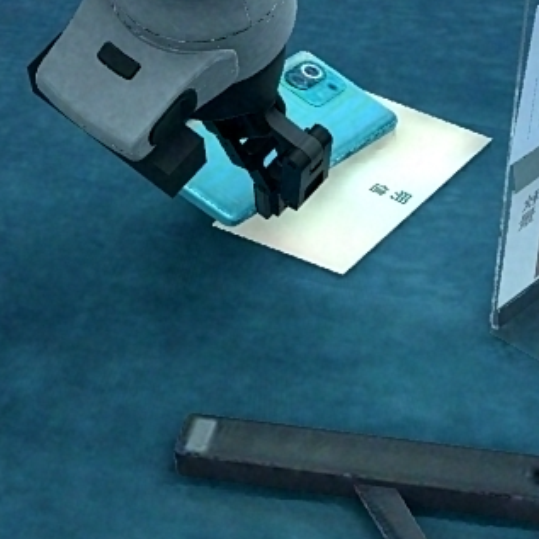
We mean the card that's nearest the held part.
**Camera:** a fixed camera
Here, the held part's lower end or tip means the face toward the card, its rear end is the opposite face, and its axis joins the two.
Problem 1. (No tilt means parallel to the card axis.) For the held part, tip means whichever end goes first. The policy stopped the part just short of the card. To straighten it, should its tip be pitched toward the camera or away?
Its tip should be pitched toward the camera.

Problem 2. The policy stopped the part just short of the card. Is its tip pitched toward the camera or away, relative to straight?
Its tip is pitched away from the camera.

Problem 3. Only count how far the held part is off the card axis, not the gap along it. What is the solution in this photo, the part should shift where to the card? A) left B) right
B

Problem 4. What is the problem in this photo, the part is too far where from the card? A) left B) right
A

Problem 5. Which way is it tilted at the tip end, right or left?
left

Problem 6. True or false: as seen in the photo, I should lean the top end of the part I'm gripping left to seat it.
True

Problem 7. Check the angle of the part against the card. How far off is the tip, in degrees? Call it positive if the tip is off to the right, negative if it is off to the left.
-20.9°
